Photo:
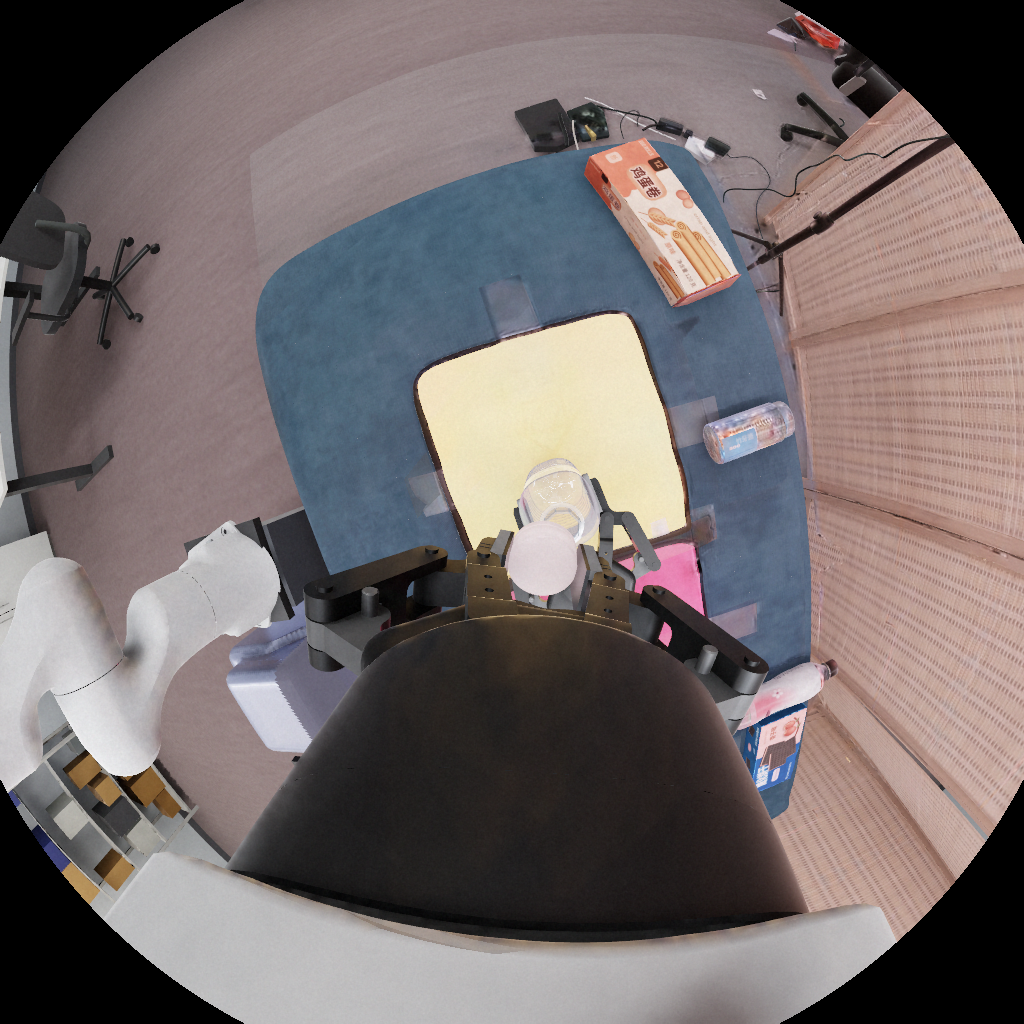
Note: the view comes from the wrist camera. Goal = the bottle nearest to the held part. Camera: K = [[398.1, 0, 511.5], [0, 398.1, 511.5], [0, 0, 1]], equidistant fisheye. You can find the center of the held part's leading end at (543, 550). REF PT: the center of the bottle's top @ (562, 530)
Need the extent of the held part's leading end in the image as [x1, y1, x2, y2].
[511, 520, 576, 578]

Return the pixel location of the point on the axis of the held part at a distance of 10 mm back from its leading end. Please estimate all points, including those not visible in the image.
(542, 560)

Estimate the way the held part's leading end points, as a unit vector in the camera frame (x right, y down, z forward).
[0.12, -0.38, 0.92]

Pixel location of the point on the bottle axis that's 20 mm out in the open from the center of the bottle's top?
(564, 538)

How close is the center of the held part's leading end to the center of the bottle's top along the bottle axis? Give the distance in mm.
Unclear from this far: roughly 57 to 84 mm. A closer look would settle it.

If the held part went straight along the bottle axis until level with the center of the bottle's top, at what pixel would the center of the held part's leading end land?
(543, 518)

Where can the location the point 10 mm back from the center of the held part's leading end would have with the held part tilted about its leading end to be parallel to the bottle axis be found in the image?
(544, 557)

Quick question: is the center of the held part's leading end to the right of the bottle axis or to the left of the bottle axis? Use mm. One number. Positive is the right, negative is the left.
-12.7

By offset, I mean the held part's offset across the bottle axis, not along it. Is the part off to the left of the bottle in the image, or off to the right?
It's off to the left.

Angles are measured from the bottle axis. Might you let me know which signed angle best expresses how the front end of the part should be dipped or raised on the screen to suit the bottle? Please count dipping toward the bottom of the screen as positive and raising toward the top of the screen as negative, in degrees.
+10.3°

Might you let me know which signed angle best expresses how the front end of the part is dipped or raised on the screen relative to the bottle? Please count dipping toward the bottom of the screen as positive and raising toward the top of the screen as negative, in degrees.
-10.3°

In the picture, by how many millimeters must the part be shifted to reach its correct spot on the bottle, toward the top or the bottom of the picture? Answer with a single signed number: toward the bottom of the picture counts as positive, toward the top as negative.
+8.1 mm

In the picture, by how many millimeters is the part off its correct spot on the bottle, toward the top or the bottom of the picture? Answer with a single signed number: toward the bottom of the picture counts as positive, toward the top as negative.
-8.1 mm
